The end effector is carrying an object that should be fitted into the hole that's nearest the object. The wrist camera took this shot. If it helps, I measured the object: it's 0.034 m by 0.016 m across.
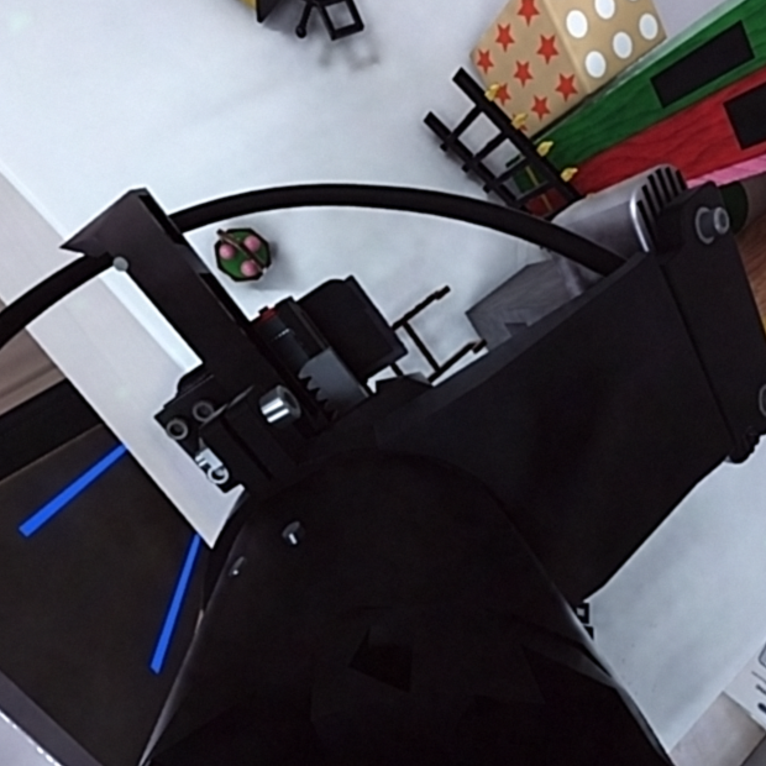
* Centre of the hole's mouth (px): (531, 352)
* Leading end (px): (460, 316)
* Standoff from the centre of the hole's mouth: 19.6 mm
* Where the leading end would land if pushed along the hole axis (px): (490, 294)
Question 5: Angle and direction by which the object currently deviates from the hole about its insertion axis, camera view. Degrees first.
5.0° counterclockwise
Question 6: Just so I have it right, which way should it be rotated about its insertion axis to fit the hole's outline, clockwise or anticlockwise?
Clockwise
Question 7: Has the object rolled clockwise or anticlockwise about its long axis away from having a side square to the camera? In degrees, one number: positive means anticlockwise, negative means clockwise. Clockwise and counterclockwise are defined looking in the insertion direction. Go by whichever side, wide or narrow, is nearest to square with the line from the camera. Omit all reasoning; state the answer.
-10.8
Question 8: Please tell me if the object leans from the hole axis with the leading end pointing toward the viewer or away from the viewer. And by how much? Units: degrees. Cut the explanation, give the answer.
4.2° away
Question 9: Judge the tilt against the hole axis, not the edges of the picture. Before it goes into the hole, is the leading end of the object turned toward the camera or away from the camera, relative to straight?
away
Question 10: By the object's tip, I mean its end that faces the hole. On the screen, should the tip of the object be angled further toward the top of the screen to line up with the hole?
No
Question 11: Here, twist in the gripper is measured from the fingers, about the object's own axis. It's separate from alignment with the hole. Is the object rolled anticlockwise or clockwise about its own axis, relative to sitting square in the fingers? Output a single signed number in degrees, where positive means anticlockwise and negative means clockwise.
5.1
